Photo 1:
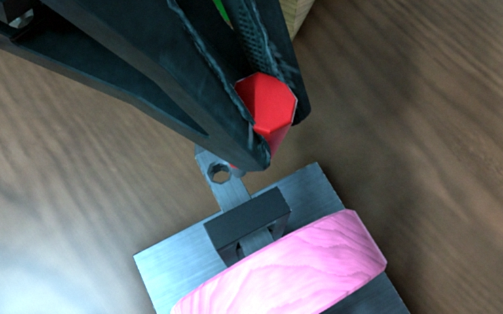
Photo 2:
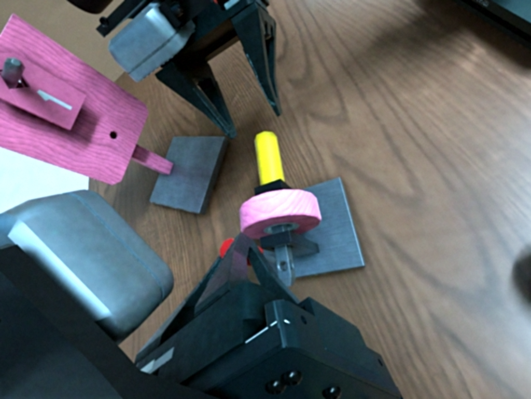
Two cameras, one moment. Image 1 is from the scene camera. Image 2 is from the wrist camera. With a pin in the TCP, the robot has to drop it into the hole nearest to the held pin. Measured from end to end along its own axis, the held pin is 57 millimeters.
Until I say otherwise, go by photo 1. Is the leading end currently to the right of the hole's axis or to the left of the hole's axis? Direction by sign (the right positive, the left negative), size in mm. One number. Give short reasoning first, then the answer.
Leading end at (237, 174), hole at (220, 171)
Gap along the axis ≈ 2.3 mm
Pushed straight in, it lands at (237, 176)
Its miss has a component of 16.1 px to the right
Scale that way ≈ 2.77 px/mm
Offset = 16.1 / 2.77 = 5.8 mm
Answer: +5.8
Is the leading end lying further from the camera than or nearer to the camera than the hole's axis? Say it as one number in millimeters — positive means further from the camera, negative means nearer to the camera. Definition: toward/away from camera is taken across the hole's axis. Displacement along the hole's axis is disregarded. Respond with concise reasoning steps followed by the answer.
Photo 1: leading end at (237, 174), hole at (220, 171)
Photo 2: leading end at (275, 261), hole at (282, 265)
Let g be the gap along the axis, d the offset away from photo 1's camera, and s the offset to the right in photo 1
s ≈ 5.8 mm
In photo 1 it looks -2.5 mm out along the axis: 0.32 g + 0.95 d - 0.06 s = -2.5
In photo 2 it looks 6.3 mm out along the axis: 0.41 g - 0.02 d + 0.91 s = 6.3
Solving: g = 2.3 mm, d = -3.1 mm
Answer: -3.1
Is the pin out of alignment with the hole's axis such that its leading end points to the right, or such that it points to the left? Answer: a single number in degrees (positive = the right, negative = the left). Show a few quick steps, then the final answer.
Leading end at (237, 174)
50 mm back along its center line: (259, 113)
If it were straight, that would be at (229, 112)
The difference has a component of 29.8 px to the right
At about 4.11 px/mm, that's 29.8 / 4.11 = 7.3 mm
Its tail end leans asin(7.3 / 50) = 8° that way, so its leading end points to the left
Answer: -8
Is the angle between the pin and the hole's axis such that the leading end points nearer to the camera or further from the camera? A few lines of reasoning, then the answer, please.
Leading end at (237, 174)
50 mm back along its center line: (259, 113)
If it were straight, that would be at (229, 112)
The difference has a component of 5.5 px nearer to the camera
At about 3.72 px/mm, that's 5.5 / 3.72 = 1.5 mm
Its tail end leans asin(1.5 / 50) = 2° that way, so its leading end points further from the camera
Answer: Further
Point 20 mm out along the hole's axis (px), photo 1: (215, 152)
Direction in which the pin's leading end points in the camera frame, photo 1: [-0.14, 0.34, 0.93]
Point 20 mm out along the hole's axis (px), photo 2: (271, 264)
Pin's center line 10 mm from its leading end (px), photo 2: (268, 259)
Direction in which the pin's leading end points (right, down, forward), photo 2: [0.59, 0.32, 0.74]
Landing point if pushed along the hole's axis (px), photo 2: (277, 261)
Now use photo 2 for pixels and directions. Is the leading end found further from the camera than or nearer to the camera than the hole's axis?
Further
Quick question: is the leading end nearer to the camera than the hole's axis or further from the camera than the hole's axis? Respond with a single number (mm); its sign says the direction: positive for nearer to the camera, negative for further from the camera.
-5.9
